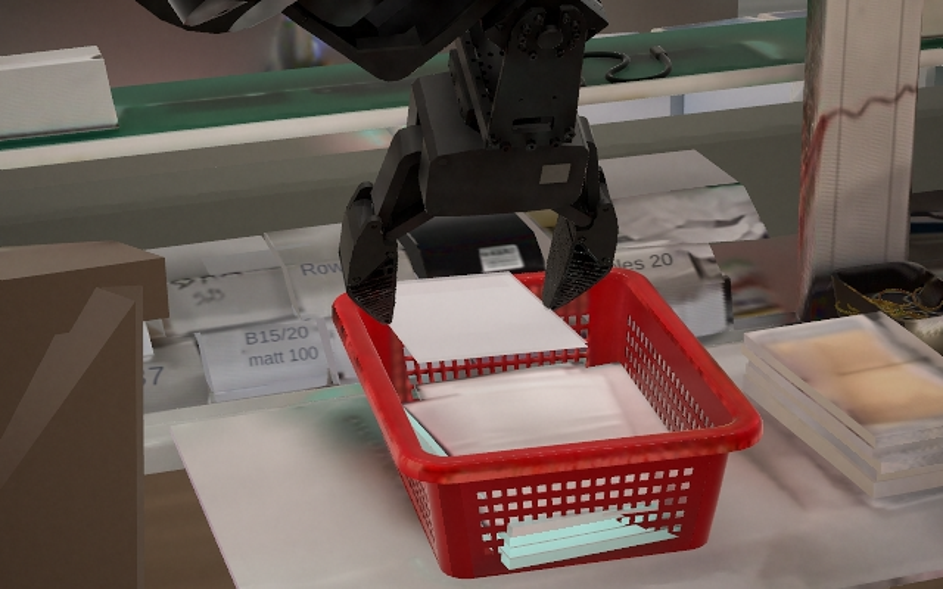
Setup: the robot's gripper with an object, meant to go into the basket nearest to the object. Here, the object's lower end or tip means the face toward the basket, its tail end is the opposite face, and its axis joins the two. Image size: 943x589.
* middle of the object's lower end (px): x=467, y=315
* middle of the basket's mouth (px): x=535, y=356
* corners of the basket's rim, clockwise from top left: x=350, y=299, x=622, y=271, x=748, y=422, x=427, y=460
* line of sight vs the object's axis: 76 degrees
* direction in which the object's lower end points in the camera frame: [0.04, 0.97, 0.23]
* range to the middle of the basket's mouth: 116.5 cm
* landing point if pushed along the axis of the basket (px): x=467, y=347
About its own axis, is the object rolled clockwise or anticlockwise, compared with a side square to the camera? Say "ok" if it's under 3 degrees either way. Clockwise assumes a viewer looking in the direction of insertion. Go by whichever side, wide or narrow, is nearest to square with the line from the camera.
anticlockwise
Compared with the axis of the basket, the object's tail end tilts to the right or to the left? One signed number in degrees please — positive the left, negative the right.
1
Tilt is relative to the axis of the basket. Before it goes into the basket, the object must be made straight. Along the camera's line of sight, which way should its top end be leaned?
Toward the camera
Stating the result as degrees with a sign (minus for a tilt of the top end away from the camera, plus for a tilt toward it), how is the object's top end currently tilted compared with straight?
-8°
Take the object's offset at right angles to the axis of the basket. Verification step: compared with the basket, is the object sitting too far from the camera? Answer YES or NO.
YES
